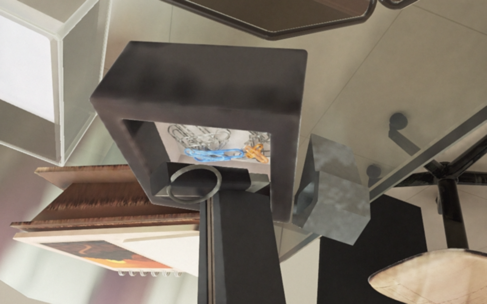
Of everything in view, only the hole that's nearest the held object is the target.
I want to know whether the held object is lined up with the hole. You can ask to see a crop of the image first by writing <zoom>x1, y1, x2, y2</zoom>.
<zoom>160, 94, 370, 304</zoom>
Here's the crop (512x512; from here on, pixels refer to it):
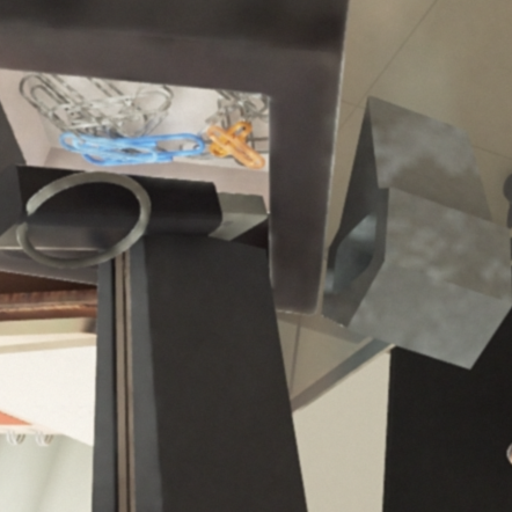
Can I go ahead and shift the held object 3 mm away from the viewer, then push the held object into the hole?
Not yet. Tilt the held object's back end 11 deg toward the top of the picture and 32 deg away from the viewer, pivoting on its leading end. Then make that move, and push it straight in.
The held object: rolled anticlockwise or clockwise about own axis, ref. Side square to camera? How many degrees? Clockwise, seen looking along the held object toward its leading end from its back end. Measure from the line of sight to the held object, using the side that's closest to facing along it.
25 deg anticlockwise
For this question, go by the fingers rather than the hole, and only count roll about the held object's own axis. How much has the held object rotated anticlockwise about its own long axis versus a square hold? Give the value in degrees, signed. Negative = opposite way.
2
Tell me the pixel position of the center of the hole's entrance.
(353, 253)
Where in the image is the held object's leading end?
(243, 218)
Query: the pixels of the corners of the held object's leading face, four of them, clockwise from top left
(219, 220), (262, 193), (269, 217), (225, 243)
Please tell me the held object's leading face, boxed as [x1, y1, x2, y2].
[219, 193, 269, 243]
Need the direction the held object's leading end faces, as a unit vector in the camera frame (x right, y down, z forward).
[0.76, 0.10, 0.64]
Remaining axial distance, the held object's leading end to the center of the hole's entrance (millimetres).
22 mm
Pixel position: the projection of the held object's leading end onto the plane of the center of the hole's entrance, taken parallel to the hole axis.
(358, 257)
